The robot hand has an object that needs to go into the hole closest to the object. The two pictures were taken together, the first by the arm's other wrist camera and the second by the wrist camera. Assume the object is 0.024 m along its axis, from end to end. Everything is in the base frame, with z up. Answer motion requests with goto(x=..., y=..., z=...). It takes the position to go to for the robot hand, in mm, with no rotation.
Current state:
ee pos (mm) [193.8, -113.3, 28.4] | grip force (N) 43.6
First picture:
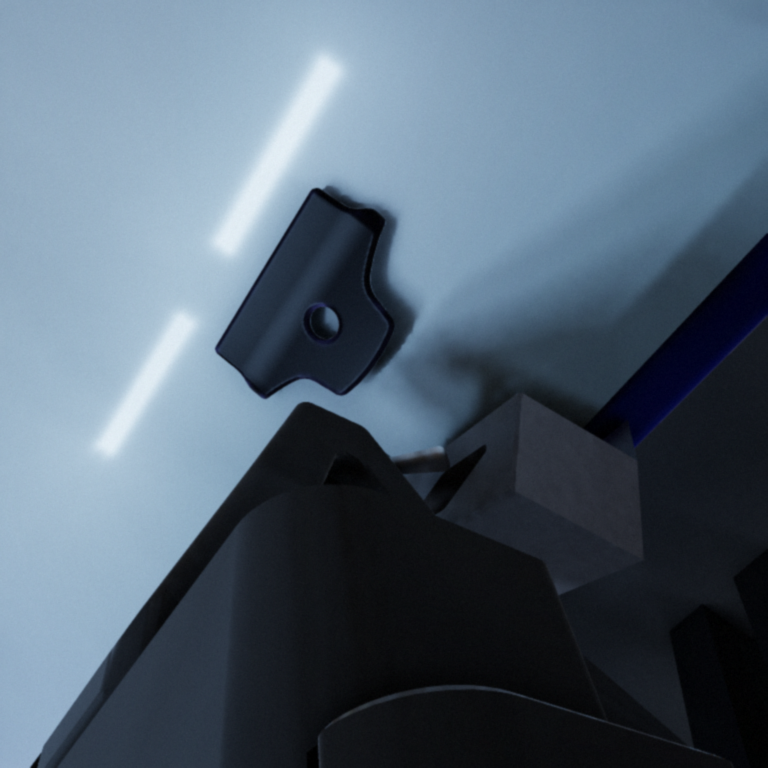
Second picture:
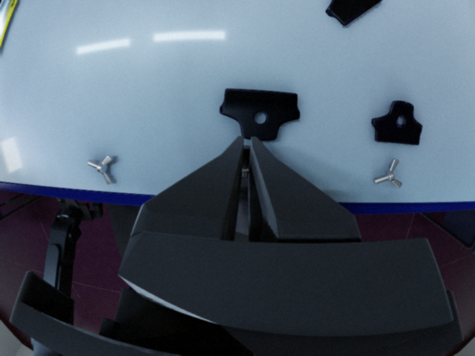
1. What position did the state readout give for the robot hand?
[193.8, -113.3, 28.4]
